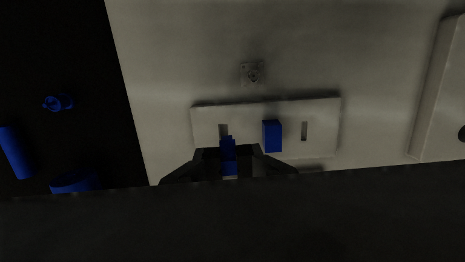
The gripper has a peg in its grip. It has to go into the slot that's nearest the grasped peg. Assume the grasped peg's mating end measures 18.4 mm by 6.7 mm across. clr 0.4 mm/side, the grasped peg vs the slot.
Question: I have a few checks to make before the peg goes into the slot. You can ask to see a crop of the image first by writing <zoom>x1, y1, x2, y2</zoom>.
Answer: <zoom>180, 90, 280, 190</zoom>
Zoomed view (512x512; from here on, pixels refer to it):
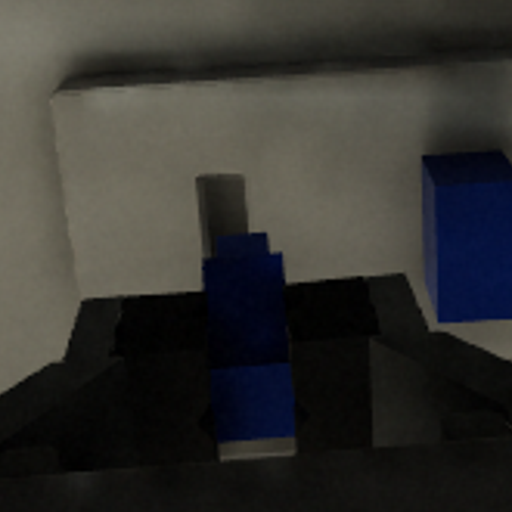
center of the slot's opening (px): [225, 233]
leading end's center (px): [247, 296]
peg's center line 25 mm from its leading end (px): [253, 402]
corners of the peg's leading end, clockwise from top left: [216, 236], [267, 231], [277, 353], [229, 357]
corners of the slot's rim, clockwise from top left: [195, 175], [243, 172], [254, 288], [207, 291]
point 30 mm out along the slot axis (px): [211, 313]
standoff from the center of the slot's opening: 25.3 mm
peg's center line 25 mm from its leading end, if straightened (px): [239, 388]
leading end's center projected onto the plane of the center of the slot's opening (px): [254, 231]

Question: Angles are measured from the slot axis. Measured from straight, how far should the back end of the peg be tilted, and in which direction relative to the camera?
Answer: 4°, toward the camera

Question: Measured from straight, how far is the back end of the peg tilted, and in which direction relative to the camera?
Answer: 4°, away from the camera

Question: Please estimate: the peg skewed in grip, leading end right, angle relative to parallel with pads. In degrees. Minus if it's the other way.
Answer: 0

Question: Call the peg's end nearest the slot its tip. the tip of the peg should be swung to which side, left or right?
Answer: right

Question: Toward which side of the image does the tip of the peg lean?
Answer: Left

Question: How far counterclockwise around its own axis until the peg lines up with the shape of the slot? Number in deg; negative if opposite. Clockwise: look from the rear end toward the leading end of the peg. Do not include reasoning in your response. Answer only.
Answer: 0

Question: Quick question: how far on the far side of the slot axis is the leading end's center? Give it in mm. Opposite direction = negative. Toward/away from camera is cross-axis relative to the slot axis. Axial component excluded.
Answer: -1.0
